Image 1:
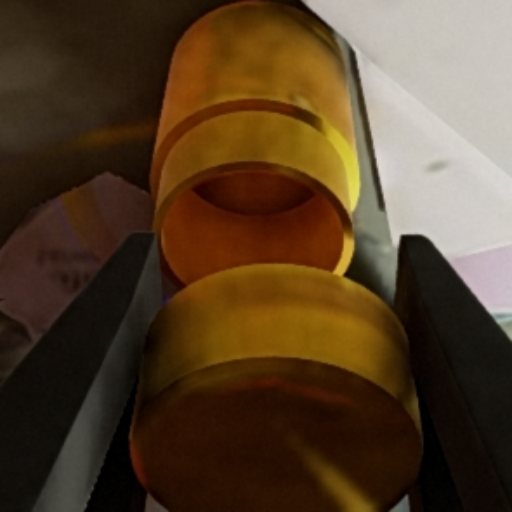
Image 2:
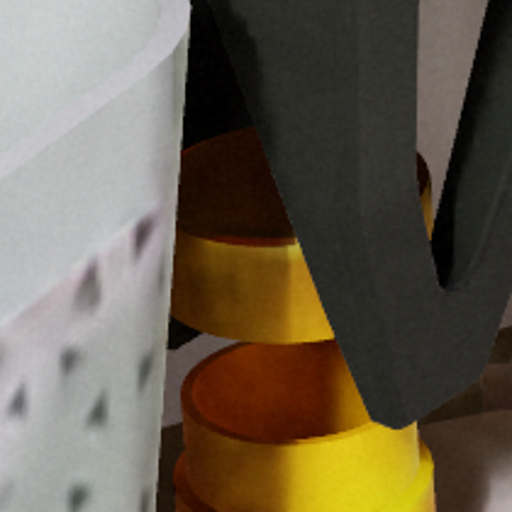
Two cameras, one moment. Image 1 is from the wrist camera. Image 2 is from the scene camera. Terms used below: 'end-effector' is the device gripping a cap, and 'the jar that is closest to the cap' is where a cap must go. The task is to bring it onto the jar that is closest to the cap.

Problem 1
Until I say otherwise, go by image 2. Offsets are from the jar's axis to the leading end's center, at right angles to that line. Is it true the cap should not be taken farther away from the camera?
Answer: No

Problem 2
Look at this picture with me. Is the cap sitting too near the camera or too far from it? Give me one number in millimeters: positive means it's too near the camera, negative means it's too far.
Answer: +3.7 mm
